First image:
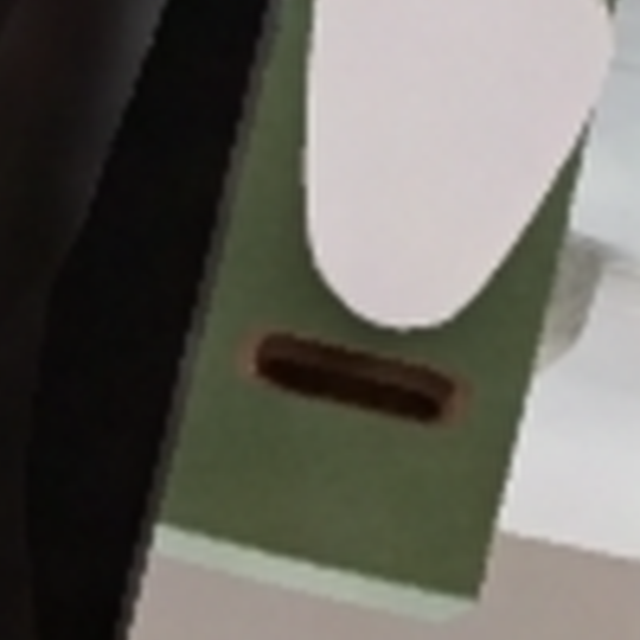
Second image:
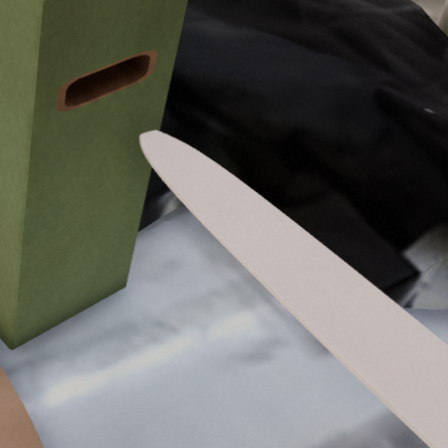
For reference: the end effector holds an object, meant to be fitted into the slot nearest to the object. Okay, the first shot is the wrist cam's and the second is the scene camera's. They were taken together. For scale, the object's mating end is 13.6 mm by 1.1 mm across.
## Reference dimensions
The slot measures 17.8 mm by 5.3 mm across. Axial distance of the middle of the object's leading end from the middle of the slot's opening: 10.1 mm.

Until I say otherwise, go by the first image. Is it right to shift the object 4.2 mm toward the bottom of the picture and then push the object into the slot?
No. Swing the object's tail end 7 degrees toward the bottom of the picture, pivoting on its leading end. Turn it 12 degrees counterclockwise, as seen from its tail end. Then make that move, and guide it straight in.
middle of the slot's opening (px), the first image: [354, 378]
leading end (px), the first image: [373, 314]
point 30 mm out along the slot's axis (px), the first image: [381, 316]
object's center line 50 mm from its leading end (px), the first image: [439, 93]
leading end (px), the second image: [147, 134]
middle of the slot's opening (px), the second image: [108, 80]
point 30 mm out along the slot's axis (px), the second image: [250, 182]
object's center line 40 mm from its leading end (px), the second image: [349, 311]
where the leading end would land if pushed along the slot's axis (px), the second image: [105, 102]
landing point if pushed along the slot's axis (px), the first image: [365, 335]
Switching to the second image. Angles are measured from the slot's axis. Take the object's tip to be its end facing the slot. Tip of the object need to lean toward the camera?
No
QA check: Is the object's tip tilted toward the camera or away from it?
The tip is tilted 5° toward the camera.
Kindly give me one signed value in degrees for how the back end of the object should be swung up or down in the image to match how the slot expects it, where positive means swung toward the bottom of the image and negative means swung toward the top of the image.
-4°
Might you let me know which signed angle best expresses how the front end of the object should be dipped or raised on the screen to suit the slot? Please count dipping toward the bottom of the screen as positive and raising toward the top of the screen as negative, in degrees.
+4°
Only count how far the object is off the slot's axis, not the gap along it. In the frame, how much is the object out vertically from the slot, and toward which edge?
3.1 mm, toward the bottom edge
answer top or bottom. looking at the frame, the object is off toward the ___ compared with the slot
bottom
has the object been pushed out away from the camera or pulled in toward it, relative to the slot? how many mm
pushed out away from the camera, 2.9 mm
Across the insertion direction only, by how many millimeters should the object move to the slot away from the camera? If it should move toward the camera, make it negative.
-2.9 mm
